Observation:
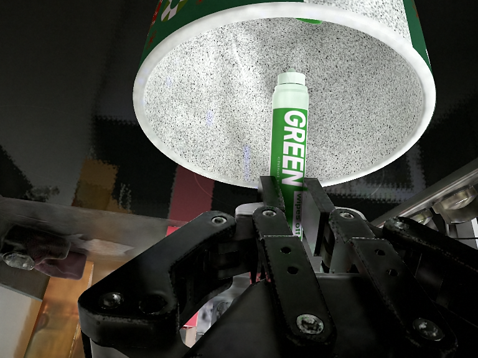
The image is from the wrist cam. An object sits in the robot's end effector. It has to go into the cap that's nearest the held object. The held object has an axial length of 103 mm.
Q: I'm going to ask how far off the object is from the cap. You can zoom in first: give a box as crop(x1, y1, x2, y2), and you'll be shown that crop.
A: crop(160, 0, 380, 220)
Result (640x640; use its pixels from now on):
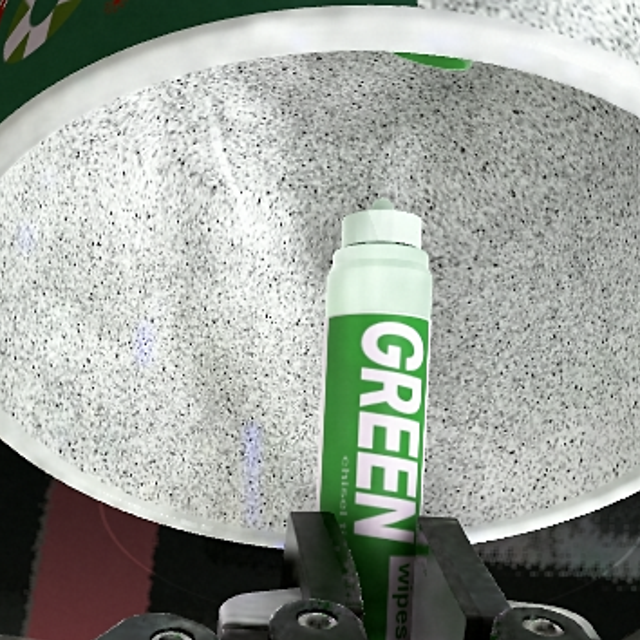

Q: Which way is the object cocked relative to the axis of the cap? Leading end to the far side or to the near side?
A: far side

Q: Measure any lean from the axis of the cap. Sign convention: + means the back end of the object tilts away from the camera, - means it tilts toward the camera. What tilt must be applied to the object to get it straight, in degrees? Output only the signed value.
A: +13

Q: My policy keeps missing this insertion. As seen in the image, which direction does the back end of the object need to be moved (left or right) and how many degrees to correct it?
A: Left, 14 degrees

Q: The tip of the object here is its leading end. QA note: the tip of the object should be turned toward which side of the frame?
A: Right
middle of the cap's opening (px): [423, 55]
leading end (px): [382, 198]
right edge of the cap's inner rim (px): [466, 66]
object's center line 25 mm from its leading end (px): [375, 346]
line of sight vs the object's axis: 74°
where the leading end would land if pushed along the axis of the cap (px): [426, 55]
